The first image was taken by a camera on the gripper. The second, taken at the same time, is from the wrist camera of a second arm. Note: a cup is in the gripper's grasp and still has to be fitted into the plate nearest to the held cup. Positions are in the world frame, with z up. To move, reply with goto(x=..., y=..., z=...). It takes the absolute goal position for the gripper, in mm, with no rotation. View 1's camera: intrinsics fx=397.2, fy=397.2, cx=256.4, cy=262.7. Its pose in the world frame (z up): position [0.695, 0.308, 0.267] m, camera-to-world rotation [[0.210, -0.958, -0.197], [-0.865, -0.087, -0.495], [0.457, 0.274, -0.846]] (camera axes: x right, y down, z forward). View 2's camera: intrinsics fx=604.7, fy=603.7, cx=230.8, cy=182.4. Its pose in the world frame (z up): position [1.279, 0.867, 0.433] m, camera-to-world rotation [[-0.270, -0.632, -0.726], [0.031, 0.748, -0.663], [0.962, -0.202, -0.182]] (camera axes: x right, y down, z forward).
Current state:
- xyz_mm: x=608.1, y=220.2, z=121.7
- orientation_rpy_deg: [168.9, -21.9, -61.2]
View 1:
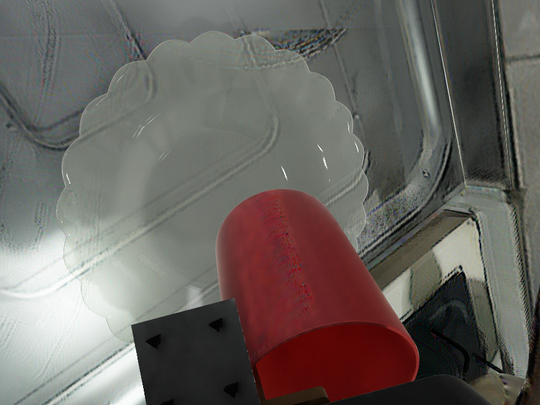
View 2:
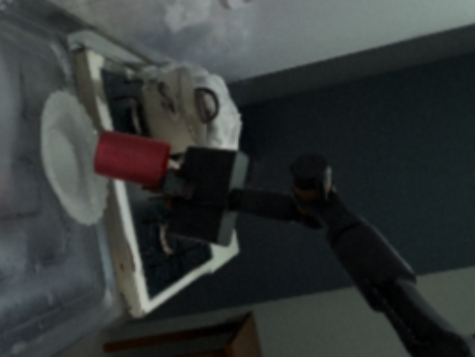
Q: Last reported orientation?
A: [168.9, -21.9, -61.2]
